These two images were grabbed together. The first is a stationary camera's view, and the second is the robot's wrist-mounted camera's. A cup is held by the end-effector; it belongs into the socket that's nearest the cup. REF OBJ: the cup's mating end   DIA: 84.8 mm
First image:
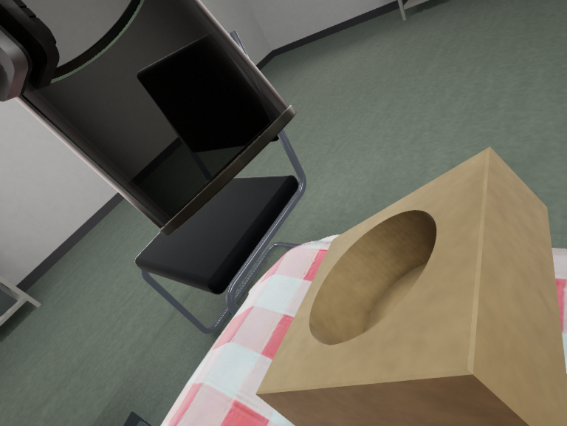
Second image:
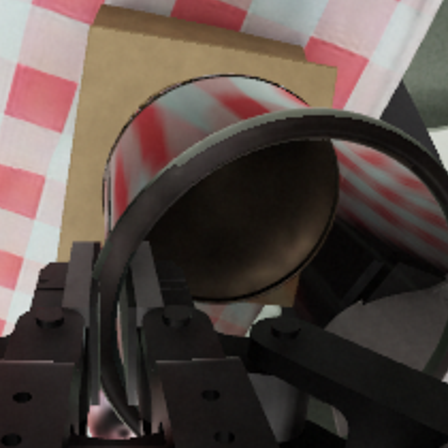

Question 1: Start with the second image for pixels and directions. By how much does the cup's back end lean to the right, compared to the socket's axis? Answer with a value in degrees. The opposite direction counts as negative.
-1
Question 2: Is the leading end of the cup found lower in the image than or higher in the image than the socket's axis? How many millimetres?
higher, 4.7 mm
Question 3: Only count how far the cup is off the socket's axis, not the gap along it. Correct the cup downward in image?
Yes
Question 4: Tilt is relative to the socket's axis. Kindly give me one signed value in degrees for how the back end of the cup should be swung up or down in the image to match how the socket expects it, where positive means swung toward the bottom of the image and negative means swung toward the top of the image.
-7°
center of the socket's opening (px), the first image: (365, 272)
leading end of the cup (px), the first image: (231, 173)
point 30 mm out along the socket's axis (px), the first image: (324, 234)
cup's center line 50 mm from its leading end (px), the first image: (152, 91)
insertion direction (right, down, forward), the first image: [0.74, 0.66, 0.14]
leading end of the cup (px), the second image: (223, 191)
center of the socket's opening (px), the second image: (203, 168)
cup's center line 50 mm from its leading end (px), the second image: (255, 245)
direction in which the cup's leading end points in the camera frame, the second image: [-0.02, -0.26, 0.97]
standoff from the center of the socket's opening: 85.2 mm
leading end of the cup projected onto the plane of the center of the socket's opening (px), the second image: (187, 158)
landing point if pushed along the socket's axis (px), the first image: (356, 286)
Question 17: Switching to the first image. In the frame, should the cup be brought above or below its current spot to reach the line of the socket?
Above
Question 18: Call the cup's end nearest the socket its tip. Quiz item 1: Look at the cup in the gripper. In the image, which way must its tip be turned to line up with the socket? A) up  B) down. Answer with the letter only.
A
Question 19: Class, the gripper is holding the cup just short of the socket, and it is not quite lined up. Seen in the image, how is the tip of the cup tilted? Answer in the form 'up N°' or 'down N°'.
down 4°
